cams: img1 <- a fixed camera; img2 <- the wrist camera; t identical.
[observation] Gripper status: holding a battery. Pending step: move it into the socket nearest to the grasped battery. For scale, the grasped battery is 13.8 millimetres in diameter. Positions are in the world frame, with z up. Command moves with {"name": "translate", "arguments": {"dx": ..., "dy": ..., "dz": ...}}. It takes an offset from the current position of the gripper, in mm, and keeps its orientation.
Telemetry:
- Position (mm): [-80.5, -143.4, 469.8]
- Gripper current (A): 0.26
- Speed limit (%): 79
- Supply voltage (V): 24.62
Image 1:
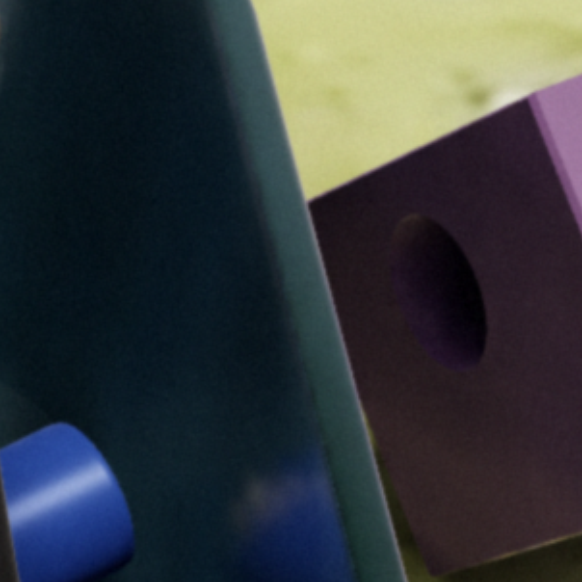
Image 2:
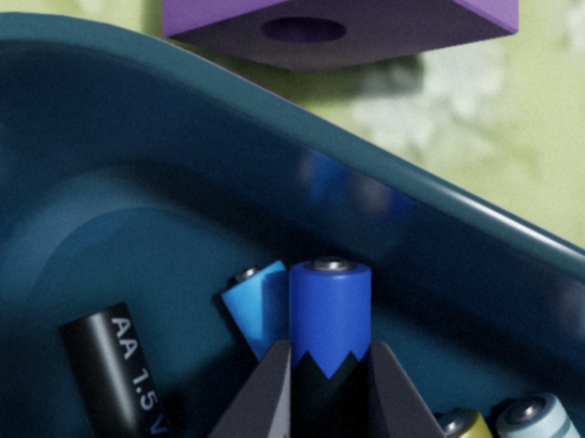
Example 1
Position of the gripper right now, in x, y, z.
[-80.5, -143.4, 469.8]
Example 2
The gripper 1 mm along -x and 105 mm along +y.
{"name": "translate", "arguments": {"dx": -1.0, "dy": 105.0, "dz": 0.0}}
